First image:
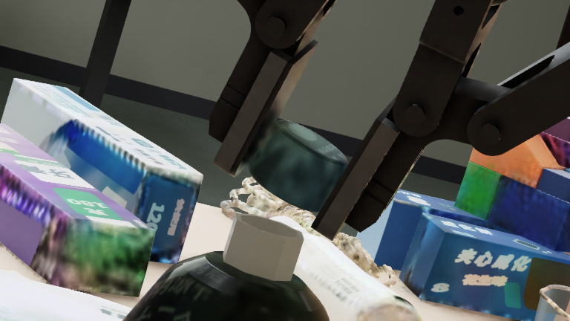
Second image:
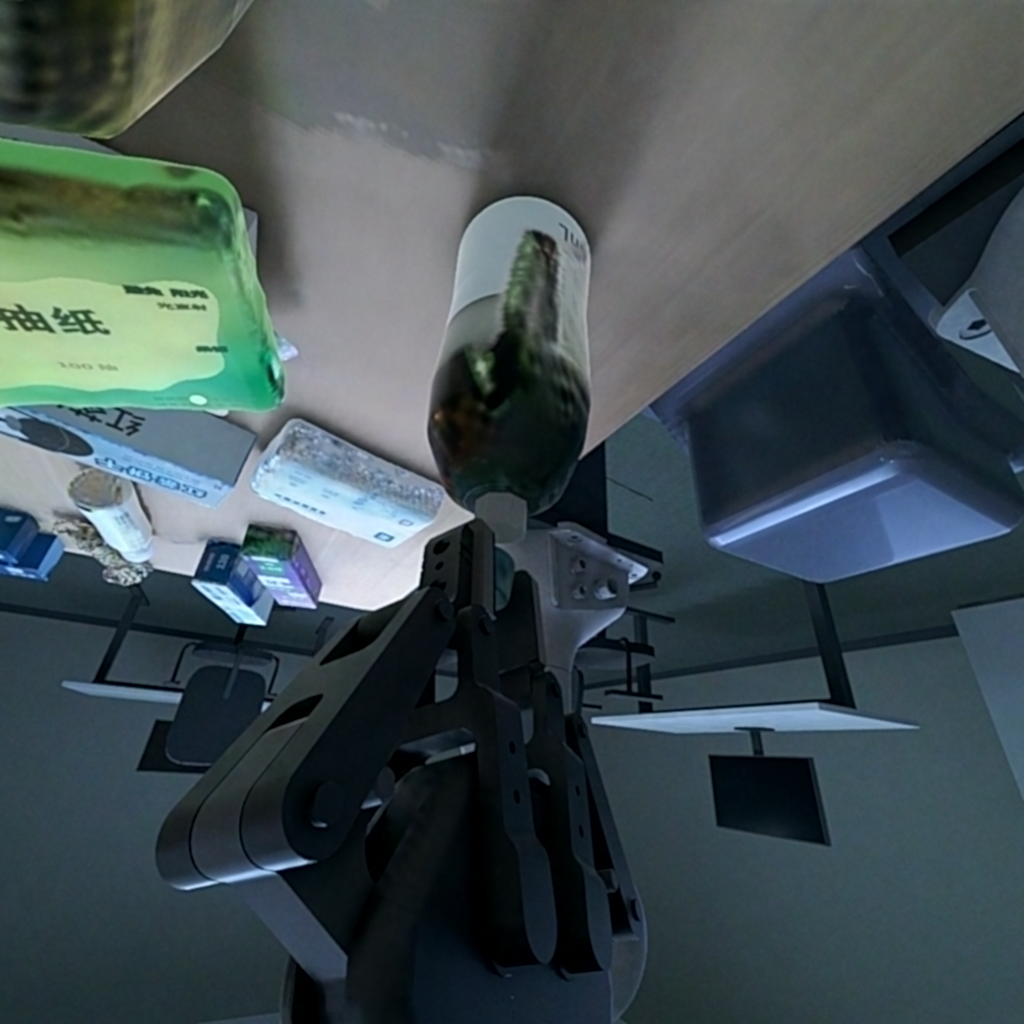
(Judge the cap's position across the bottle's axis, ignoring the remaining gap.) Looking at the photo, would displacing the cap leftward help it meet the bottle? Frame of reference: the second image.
No
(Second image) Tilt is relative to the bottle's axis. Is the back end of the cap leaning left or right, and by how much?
Left, 6°
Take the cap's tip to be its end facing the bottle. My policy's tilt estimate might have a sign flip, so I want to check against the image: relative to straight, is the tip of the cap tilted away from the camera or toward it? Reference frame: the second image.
The tip is tilted away from the camera.
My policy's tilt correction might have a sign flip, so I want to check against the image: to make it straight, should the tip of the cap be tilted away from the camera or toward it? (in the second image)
The tip should be tilted toward the camera.
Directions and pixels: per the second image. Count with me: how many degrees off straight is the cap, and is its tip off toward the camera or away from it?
11 degrees, away from the camera.
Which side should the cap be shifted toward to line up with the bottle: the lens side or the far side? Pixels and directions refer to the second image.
the lens side
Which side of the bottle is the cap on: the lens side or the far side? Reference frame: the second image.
the far side
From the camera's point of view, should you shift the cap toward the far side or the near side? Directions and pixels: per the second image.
The near side
